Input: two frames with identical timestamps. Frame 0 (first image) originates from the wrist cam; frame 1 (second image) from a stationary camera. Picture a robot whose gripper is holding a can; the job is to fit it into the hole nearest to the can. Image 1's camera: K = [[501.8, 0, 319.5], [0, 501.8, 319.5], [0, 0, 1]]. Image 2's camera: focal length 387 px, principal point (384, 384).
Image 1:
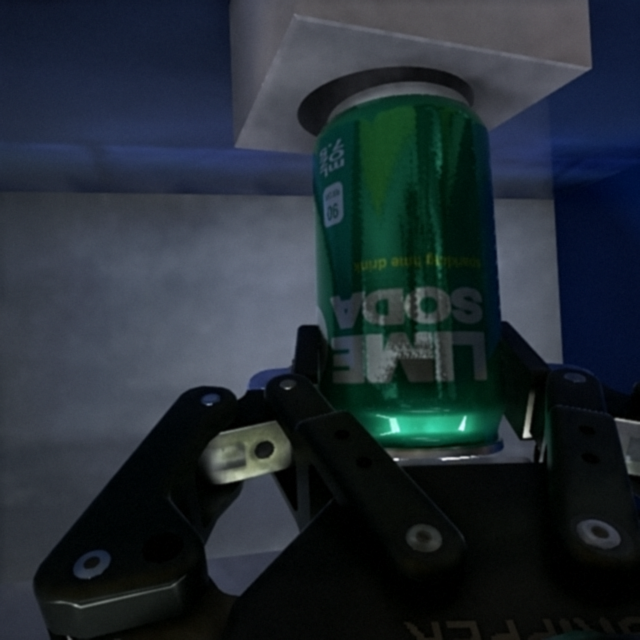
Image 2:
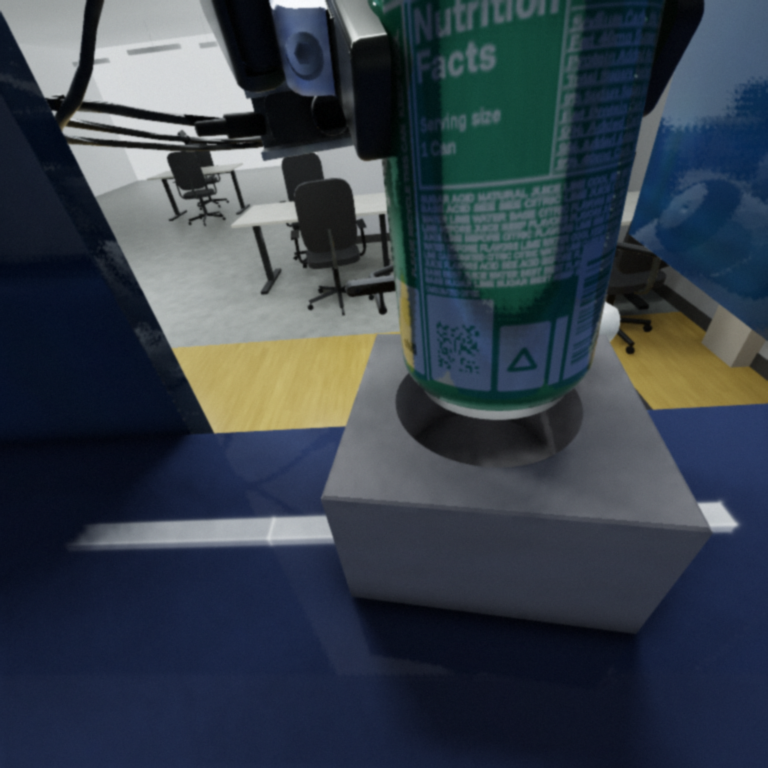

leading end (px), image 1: (397, 121)
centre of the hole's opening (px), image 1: (383, 112)
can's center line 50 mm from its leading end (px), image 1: (403, 268)
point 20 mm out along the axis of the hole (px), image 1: (386, 170)
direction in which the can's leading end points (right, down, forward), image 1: [-0.03, -0.99, 0.11]
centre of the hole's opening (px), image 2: (484, 397)
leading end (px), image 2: (491, 376)
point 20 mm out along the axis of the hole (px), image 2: (488, 346)
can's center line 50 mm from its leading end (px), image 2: (497, 216)
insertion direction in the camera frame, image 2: [0.09, 0.79, 0.61]
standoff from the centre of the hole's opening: 4.9 mm
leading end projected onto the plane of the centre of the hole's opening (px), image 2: (490, 387)
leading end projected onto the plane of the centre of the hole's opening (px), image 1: (396, 107)
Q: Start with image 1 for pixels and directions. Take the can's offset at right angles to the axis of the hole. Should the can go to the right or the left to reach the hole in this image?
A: The left
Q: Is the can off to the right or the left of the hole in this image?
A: The right
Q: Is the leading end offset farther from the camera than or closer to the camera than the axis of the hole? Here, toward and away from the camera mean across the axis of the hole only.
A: closer
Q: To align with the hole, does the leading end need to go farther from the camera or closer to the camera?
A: farther
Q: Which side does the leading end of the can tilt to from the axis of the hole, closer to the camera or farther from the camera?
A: farther
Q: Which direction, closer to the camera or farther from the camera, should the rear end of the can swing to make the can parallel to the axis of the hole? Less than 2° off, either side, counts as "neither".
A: farther
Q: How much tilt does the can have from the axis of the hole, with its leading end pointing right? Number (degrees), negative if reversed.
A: 0
